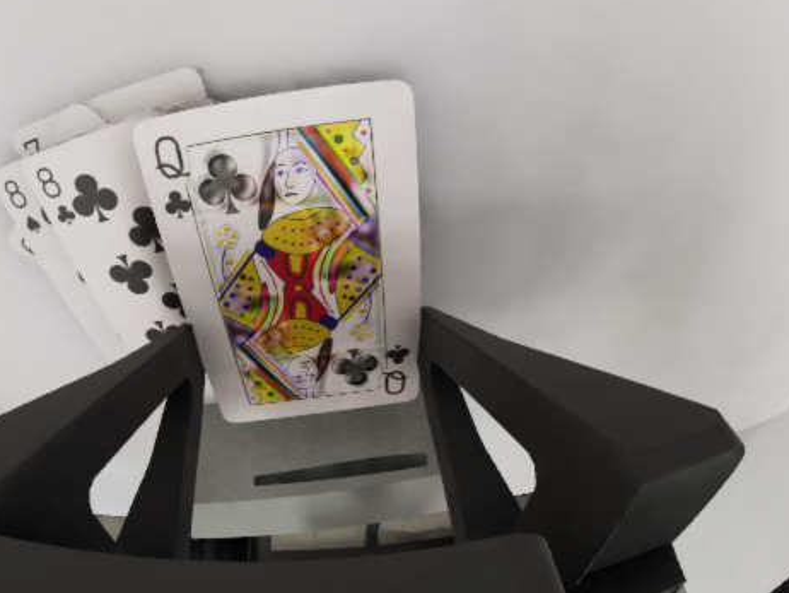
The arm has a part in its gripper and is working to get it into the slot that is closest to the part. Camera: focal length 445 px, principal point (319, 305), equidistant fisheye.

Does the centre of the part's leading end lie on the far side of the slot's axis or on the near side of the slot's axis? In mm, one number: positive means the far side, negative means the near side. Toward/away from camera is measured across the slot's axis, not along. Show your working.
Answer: Leading end at (321, 412), slot at (339, 470)
Gap along the axis ≈ 34.2 mm
Pushed straight in, it lands at (337, 464)
Its miss has a component of 5.7 px to the far side
Scale that way ≈ 2.59 px/mm
Offset = 5.7 / 2.59 = 2.2 mm
Final answer: 2.2
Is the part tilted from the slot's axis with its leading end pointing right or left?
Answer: Left
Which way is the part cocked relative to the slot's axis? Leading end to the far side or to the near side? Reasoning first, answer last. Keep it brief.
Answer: If it were straight, the part would be seen about 33° from end-on
It's seen about 42° from end-on
Its rear end leans 42 - 33 = 9° to the far side, so its leading end points to the near side
Final answer: Near side
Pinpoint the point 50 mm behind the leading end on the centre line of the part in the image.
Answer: (292, 253)
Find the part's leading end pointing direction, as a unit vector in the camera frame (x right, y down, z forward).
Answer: [0.13, 0.82, 0.56]
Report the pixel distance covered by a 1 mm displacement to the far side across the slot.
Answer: 2.6
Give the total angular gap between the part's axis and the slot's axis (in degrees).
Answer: 10°
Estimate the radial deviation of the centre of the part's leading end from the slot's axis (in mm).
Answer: 2.2 mm
